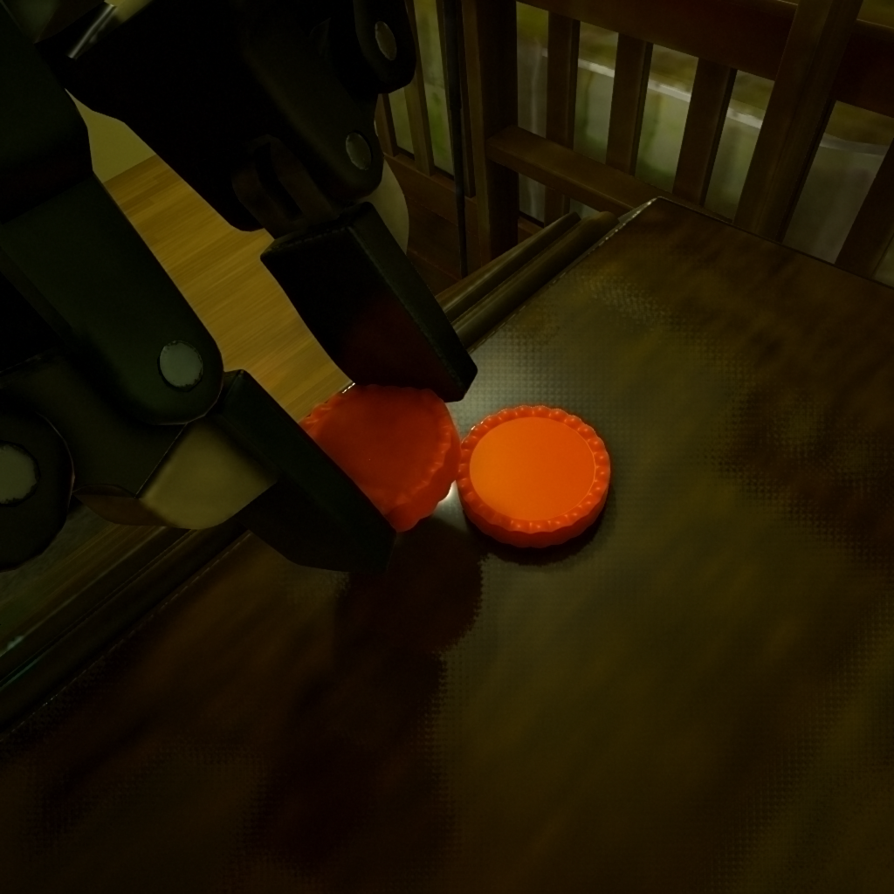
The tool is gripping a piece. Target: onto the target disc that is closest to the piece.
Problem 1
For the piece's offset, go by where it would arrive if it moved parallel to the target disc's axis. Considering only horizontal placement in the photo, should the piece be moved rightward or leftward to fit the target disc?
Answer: It should be moved rightward.
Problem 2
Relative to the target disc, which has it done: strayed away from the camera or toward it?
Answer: toward
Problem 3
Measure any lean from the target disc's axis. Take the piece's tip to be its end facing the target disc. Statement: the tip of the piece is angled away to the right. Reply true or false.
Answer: true
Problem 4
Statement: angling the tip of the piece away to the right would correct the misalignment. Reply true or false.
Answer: false
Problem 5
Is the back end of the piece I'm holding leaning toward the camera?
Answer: No.
